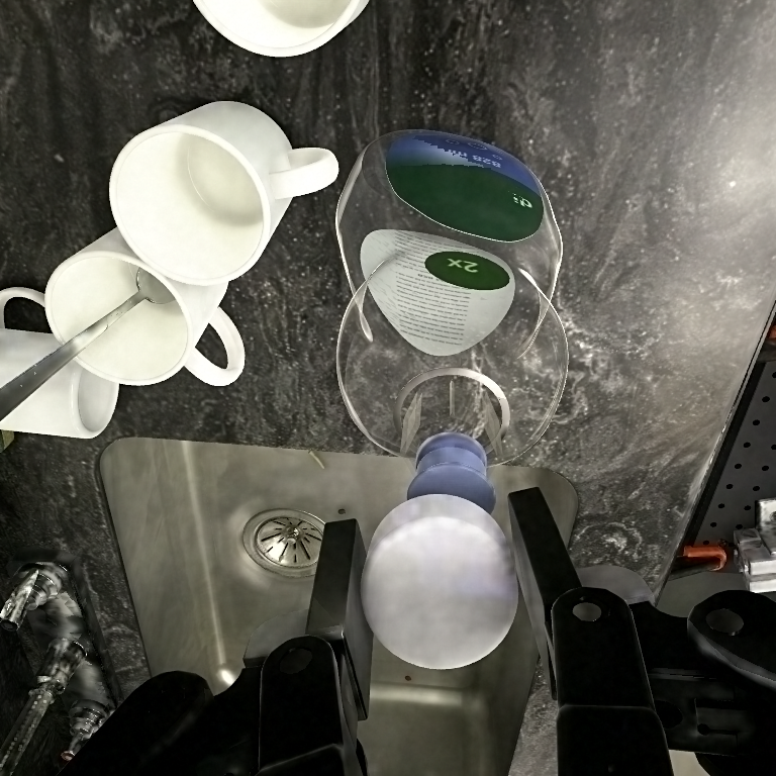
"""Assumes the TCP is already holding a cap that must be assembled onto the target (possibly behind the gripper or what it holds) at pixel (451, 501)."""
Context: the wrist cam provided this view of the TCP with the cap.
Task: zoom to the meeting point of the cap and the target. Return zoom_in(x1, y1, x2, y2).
zoom_in(370, 420, 640, 690)
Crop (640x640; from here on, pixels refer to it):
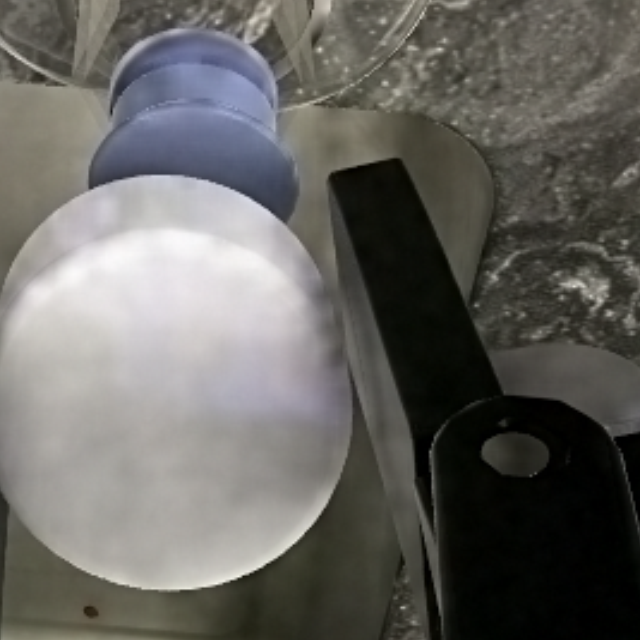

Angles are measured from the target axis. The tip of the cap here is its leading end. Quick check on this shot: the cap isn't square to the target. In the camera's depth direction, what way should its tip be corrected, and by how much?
Toward the camera, 27°

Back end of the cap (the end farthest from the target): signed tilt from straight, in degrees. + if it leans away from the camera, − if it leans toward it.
-27°

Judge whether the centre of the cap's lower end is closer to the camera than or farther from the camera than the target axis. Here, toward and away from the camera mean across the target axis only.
Farther

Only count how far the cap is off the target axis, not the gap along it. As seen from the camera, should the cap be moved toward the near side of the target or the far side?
near

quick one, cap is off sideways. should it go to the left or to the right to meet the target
to the right

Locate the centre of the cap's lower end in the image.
(163,339)

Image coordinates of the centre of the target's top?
(193,191)

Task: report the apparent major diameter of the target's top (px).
215

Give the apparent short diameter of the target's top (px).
160

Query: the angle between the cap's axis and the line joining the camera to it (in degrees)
20

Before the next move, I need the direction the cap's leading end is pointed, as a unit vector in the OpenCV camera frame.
[0.08, -0.09, 0.99]

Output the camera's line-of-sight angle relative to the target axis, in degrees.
42

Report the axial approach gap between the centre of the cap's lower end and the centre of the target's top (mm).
12

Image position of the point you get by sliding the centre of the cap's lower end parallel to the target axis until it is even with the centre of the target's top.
(164,251)

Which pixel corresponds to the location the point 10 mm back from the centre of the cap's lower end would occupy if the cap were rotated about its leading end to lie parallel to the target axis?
(163,425)
